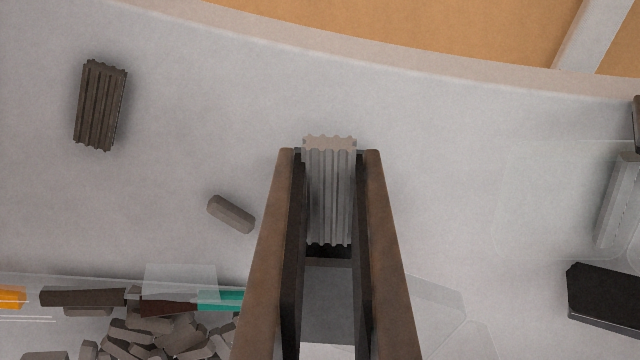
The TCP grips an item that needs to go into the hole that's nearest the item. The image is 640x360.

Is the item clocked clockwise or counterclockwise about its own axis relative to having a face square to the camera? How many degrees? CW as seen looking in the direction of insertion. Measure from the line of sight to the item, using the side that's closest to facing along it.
3 degrees clockwise
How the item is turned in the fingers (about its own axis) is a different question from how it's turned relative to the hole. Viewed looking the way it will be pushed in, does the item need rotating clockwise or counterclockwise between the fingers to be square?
counterclockwise
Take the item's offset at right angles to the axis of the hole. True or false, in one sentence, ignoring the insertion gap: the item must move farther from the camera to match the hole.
True, it must move farther from the camera.
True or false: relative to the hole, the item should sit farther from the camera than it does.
True
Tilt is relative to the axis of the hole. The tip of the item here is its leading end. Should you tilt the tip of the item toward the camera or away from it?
toward
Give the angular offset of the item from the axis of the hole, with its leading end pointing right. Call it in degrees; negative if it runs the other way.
-1
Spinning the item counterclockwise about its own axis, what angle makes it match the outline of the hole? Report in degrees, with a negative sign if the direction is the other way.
-1
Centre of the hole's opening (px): x=328, y=246
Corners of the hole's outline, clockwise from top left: x=302, y=234, x=356, y=236, x=354, y=259, x=299, y=256
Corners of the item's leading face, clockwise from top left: x=305, y=227, x=351, y=229, x=350, y=247, x=303, y=244
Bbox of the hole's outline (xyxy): [299, 234, 356, 259]
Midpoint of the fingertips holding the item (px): x=328, y=192
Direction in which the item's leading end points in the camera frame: [0.00, 0.74, 0.67]
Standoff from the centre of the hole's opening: 7.3 mm
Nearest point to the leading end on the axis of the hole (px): x=328, y=229
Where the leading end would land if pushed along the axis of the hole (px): x=327, y=254
